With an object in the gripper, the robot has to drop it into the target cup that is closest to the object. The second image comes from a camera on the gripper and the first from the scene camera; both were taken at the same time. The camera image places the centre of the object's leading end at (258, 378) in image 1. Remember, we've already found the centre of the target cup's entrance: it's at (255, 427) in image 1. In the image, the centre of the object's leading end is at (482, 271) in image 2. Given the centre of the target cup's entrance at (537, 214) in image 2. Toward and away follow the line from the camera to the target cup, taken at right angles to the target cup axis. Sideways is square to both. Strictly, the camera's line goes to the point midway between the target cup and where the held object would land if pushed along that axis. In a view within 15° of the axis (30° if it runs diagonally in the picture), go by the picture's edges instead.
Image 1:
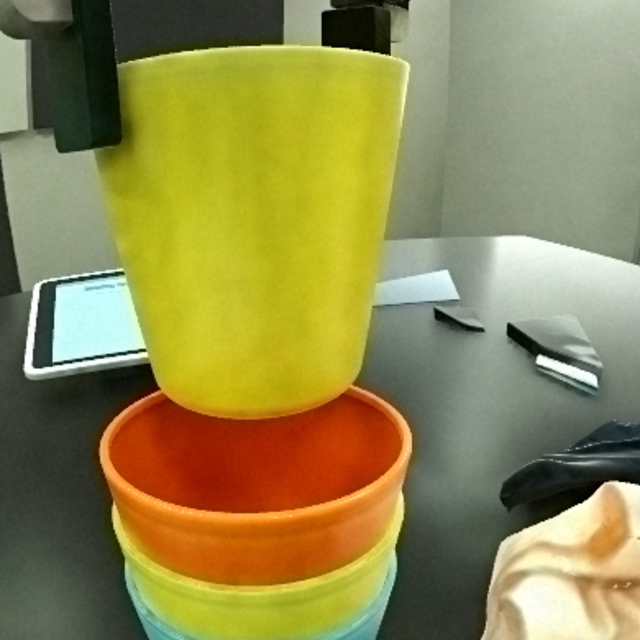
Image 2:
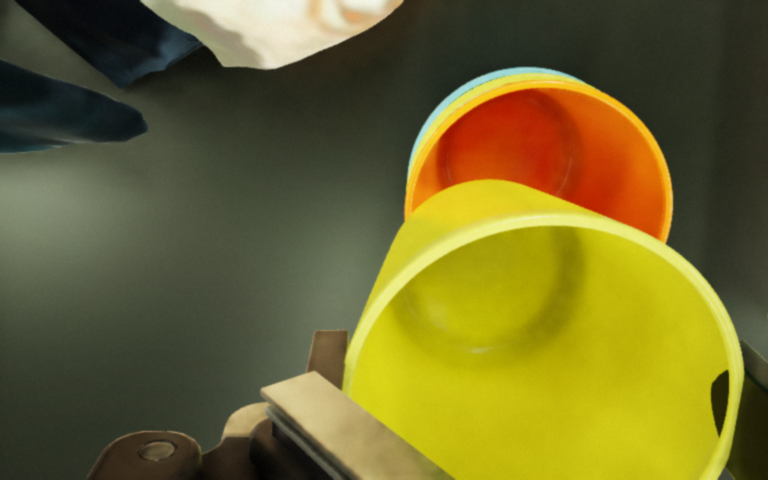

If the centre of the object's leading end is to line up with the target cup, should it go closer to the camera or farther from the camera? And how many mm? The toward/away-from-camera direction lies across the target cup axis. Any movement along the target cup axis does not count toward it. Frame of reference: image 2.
10 mm closer
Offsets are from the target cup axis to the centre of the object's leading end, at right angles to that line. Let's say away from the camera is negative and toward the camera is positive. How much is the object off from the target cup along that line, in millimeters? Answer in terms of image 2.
-10 mm
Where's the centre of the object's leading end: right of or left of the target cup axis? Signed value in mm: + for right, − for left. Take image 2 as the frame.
-20
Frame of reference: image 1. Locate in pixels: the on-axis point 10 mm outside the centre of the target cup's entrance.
(254, 390)
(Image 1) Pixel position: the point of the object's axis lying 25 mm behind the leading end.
(253, 292)
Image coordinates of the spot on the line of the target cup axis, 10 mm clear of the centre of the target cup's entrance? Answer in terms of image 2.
(542, 224)
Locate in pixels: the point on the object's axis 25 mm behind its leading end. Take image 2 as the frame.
(495, 301)
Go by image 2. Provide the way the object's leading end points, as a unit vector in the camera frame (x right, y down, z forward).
[-0.01, -0.28, 0.96]
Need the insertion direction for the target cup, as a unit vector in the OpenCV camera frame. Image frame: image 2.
[0.05, -0.30, 0.95]
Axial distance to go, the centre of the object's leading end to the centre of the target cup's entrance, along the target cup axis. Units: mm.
4 mm
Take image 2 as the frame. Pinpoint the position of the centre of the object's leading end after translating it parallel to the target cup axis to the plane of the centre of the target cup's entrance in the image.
(481, 266)
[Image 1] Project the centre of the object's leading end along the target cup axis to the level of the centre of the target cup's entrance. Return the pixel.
(258, 392)
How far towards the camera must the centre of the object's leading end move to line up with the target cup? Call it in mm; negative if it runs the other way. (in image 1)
22
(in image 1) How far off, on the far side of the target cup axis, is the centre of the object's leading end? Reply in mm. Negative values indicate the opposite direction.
22
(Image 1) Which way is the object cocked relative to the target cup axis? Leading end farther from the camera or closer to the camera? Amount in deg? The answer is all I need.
3 degrees farther
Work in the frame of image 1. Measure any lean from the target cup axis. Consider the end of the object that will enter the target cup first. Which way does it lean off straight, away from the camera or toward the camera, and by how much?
Away from the camera, 3°
